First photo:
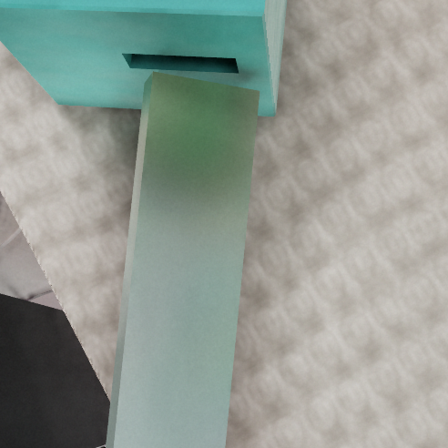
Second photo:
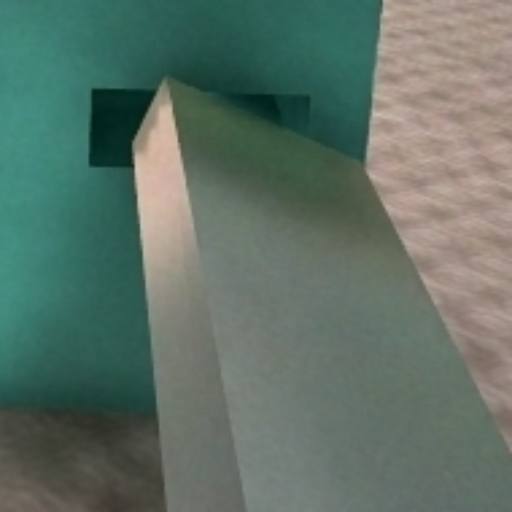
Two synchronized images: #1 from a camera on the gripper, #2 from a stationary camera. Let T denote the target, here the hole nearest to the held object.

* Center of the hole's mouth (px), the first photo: [180, 63]
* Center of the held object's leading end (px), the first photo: [201, 86]
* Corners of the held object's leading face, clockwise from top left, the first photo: [153, 71], [260, 89], [247, 100], [144, 82]
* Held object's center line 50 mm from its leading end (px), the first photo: [176, 340]
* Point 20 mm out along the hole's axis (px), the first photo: [169, 162]
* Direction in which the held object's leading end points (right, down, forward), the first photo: [0.11, -0.99, 0.10]
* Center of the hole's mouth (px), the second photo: [198, 131]
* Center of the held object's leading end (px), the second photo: [246, 151]
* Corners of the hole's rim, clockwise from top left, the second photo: [91, 88], [311, 95], [304, 174], [88, 166]
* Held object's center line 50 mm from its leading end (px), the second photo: [328, 415]
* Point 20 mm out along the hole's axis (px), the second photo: [213, 205]
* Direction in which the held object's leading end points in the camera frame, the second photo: [0.07, -0.32, 0.94]
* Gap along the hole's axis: 4.2 mm
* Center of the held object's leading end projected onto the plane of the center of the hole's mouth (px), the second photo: [242, 137]
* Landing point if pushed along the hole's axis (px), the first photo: [203, 65]
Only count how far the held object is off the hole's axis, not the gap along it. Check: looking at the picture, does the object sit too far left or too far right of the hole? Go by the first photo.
Too far right
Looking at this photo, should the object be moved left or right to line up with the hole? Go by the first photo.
It should be moved left.
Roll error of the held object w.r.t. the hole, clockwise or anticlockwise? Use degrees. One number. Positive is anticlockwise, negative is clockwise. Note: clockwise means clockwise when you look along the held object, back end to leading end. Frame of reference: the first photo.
-23
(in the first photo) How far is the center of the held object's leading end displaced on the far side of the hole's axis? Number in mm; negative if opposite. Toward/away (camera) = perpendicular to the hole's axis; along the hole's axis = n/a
-0.2
